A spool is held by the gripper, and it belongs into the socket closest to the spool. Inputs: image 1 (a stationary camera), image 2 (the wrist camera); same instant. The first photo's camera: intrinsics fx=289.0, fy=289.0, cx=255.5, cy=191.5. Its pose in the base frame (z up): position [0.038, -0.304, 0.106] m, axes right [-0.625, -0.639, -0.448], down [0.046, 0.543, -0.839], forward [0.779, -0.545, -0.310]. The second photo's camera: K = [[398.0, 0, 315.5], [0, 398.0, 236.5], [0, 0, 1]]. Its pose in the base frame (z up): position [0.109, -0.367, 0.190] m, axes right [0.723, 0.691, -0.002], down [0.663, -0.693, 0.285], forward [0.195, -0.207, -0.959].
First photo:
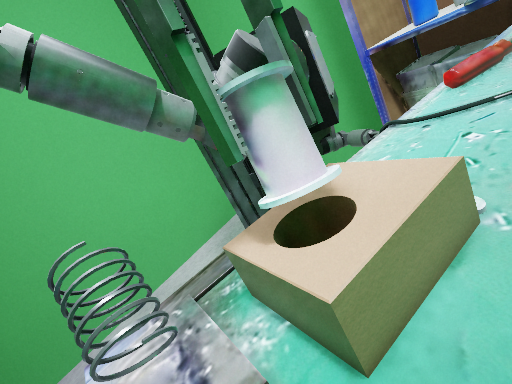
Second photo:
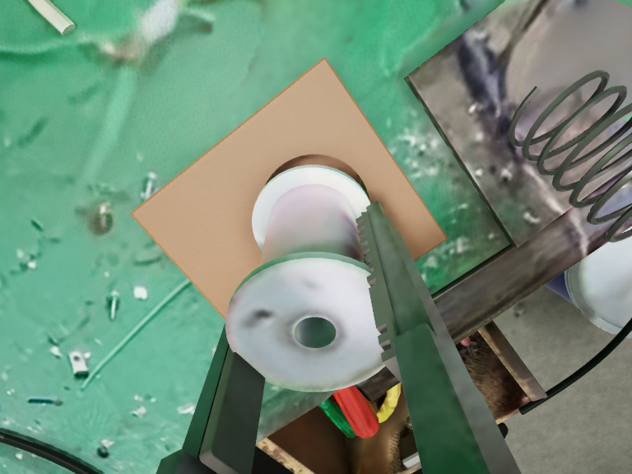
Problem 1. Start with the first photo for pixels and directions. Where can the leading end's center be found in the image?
(299, 188)
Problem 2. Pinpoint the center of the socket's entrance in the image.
(312, 219)
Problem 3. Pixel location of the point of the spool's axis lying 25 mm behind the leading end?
(277, 141)
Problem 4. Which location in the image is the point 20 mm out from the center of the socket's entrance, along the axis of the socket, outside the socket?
(296, 185)
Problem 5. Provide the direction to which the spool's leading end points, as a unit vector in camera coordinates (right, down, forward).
[0.44, 0.89, 0.09]
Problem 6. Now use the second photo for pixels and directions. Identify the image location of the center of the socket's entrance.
(314, 210)
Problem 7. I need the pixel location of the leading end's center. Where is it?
(312, 222)
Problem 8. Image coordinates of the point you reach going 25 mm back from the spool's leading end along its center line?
(312, 261)
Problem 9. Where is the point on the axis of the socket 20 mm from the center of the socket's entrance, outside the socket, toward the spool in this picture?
(314, 223)
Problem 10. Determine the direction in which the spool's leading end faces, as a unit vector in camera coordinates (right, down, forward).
[-0.01, -0.49, 0.87]
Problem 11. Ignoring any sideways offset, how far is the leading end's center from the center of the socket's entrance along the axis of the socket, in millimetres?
18 mm
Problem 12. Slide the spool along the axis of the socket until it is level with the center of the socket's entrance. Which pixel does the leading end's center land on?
(313, 210)
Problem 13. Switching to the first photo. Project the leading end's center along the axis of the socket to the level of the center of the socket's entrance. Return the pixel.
(314, 218)
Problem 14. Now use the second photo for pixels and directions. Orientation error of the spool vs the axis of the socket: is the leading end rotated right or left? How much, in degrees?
1 deg left
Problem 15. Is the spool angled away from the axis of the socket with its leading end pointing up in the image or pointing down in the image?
up
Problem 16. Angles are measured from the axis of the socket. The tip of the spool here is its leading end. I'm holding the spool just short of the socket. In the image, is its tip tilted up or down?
Up
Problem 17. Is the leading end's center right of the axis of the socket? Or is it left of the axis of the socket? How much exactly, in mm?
1 mm left
